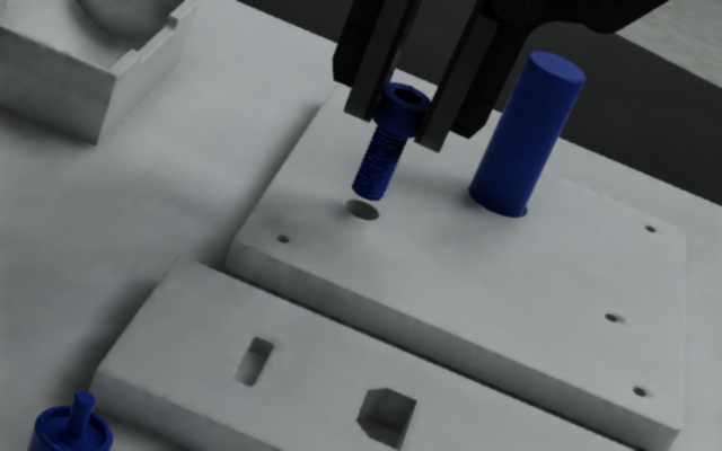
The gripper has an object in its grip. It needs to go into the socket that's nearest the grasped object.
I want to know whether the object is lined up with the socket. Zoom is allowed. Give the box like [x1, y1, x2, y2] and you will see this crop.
[230, 30, 440, 240]
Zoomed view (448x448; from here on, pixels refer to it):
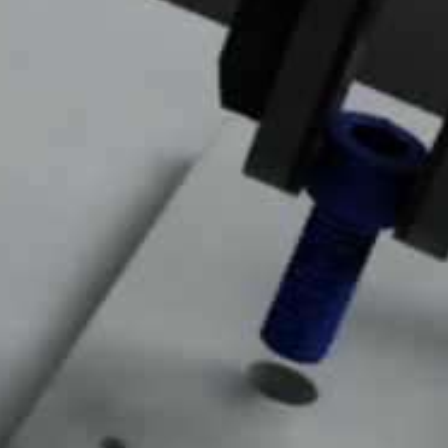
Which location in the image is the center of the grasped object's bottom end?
(292, 346)
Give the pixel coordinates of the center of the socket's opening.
(281, 382)
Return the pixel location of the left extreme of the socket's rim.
(244, 367)
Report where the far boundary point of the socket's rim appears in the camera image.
(287, 366)
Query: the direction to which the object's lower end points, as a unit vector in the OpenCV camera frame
[-0.34, 0.80, 0.49]
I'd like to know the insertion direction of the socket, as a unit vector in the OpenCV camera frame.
[-0.34, 0.82, 0.46]
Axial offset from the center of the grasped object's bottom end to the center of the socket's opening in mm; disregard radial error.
5.8 mm
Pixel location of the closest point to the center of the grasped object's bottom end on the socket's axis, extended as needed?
(297, 341)
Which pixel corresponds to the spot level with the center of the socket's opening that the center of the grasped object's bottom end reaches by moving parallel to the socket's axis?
(275, 386)
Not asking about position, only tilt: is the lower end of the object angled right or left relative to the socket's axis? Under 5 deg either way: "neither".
neither
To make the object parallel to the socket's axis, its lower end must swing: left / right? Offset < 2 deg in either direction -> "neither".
neither
